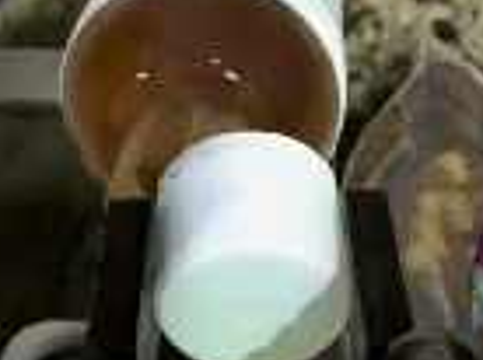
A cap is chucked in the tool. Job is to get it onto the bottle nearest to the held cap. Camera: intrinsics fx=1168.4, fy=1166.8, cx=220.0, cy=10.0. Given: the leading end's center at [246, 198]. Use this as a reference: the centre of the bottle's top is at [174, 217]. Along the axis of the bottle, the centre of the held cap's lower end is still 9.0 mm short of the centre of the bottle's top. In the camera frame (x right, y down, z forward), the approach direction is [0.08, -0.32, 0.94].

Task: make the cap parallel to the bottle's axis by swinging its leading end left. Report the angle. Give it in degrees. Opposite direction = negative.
-6
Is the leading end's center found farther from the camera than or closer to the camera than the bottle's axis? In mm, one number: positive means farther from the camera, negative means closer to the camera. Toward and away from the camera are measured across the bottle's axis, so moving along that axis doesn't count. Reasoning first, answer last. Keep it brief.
Leading end at [246, 198], bottle at [174, 217]
Gap along the axis ≈ 9.0 mm
Pushed straight on, it lands at [249, 173]
Its miss has a component of 56.2 px closer to the camera
Scale that way ≈ 5.06 px/mm
Offset = 56.2 / 5.06 = 11.1 mm
So: -11.1
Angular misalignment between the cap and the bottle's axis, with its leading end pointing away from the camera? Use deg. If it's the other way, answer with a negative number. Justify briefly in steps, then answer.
Leading end at [246, 198]
20 mm back along its center line: [247, 292]
If it were straight, that would be at [239, 260]
The difference has a component of 34.1 px farther from the camera
At about 5.71 px/mm, that's 34.1 / 5.71 = 6.0 mm
Its rear end leans asin(6.0 / 20) = 17° that way, so its leading end points closer to the camera
So: -17
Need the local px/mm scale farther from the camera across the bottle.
5.0
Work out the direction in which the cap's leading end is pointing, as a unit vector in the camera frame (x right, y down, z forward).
[0.01, -0.60, 0.80]
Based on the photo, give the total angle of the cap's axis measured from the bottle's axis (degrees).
19 deg
